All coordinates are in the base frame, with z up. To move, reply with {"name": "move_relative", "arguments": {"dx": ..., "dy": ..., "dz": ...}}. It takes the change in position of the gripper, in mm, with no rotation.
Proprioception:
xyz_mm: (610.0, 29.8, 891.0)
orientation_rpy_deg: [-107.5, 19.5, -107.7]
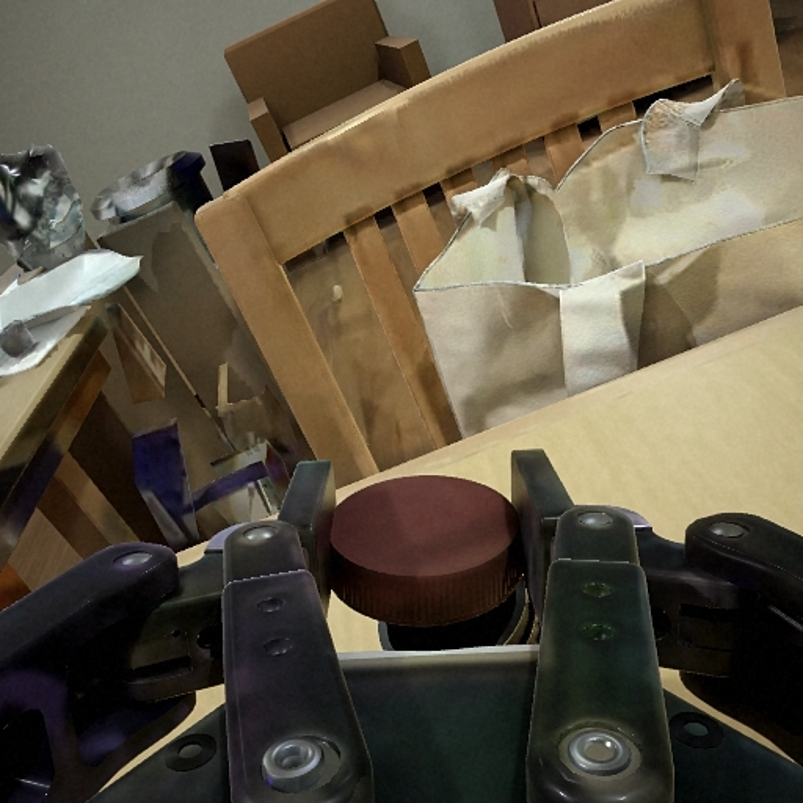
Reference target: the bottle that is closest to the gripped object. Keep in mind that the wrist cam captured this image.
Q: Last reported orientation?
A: [-107.5, 19.5, -107.7]
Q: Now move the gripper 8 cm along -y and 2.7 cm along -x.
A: {"name": "move_relative", "arguments": {"dx": -27.0, "dy": -80.0, "dz": 0.0}}
